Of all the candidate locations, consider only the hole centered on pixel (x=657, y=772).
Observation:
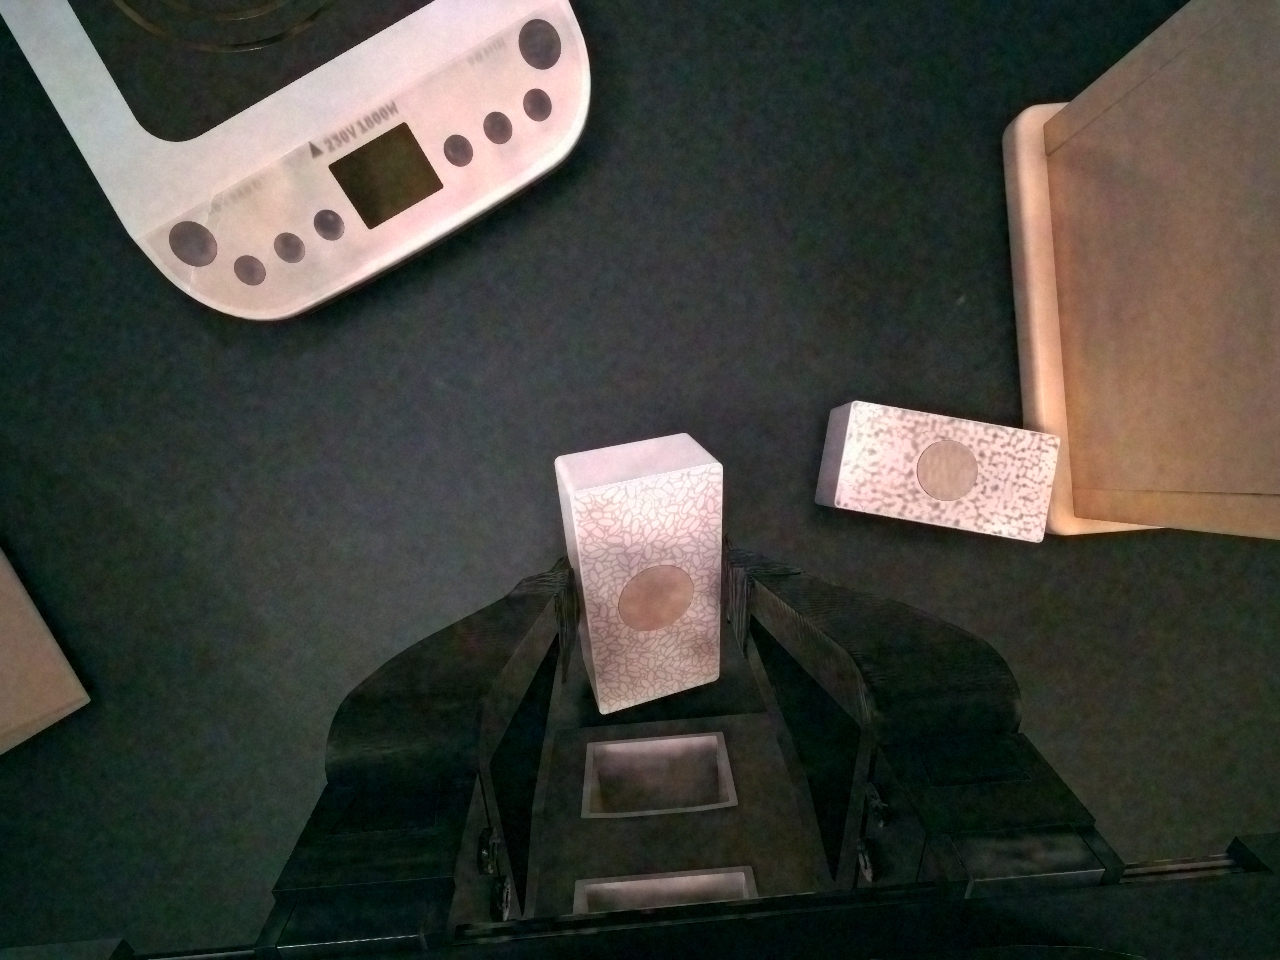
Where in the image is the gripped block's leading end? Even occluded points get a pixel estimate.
[650, 671]

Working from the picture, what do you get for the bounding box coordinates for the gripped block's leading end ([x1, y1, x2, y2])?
[584, 632, 719, 717]

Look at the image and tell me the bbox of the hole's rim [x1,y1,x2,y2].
[588, 735, 730, 815]

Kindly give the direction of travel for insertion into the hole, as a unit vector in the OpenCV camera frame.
[0.08, 0.94, 0.34]

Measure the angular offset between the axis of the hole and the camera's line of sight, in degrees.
41

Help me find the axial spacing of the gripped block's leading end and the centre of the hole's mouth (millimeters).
23.4

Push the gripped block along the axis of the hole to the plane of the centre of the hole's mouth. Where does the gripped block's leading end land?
[655, 731]

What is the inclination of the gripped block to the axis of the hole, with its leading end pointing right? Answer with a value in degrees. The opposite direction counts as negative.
-1

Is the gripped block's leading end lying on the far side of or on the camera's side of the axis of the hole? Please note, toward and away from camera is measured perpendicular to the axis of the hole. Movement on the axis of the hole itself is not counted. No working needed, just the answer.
far side

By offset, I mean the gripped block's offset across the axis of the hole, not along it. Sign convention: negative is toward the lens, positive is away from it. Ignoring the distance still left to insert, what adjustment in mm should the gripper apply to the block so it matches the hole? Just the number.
-14.9

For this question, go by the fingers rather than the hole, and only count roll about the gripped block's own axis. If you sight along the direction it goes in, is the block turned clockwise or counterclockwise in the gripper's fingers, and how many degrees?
Counterclockwise, 15 degrees

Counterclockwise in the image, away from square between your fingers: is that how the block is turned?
Yes

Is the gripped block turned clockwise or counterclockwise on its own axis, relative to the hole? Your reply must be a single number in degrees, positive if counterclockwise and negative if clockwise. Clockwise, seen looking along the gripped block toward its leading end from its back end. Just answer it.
16

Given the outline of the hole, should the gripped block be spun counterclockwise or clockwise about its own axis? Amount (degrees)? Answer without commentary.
16° clockwise

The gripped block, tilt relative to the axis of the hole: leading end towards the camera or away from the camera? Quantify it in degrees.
7° away
